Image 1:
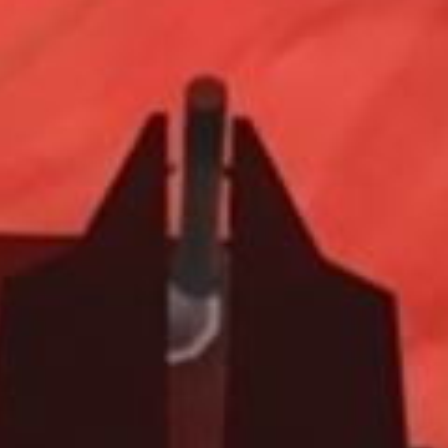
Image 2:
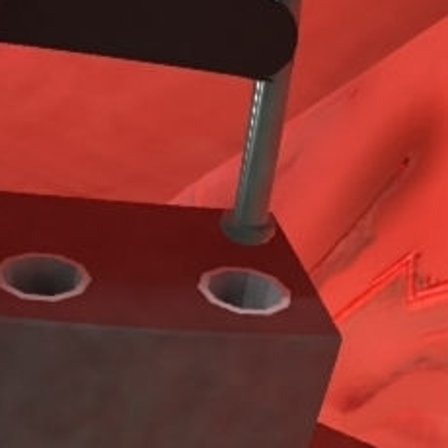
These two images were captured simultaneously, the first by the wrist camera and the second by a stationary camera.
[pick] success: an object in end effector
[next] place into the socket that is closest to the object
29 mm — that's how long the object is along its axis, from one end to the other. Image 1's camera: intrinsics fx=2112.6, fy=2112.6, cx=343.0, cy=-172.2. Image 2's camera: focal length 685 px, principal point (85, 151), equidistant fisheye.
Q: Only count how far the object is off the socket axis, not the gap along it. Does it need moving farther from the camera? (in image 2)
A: Yes.
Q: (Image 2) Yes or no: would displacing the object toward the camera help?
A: No
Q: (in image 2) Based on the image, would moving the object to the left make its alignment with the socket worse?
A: Yes
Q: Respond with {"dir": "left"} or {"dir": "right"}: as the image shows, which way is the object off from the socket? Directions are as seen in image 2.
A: {"dir": "left"}
